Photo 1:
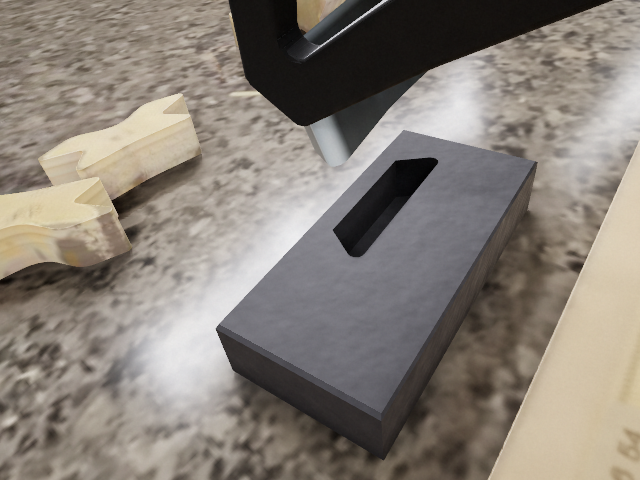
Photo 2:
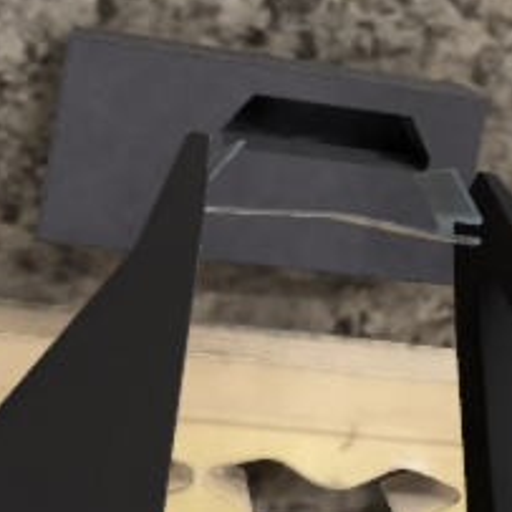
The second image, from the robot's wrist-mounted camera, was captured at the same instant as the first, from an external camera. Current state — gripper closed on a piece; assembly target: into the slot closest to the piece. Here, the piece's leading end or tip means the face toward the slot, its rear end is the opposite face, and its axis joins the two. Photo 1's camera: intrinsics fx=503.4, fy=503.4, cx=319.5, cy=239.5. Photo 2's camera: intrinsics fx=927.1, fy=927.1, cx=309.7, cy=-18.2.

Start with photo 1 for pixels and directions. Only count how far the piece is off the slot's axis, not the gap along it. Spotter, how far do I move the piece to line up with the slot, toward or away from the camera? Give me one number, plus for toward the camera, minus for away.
-8.7 mm
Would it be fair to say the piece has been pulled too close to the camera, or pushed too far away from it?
pulled
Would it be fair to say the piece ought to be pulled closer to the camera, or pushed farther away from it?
pushed
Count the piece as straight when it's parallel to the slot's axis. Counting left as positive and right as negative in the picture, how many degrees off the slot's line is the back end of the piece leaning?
16.5°
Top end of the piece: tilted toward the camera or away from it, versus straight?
Away
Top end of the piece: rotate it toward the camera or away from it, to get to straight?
Toward
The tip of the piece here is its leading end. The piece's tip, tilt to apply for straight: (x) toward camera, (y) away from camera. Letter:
y
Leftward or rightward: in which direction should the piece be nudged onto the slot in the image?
Rightward
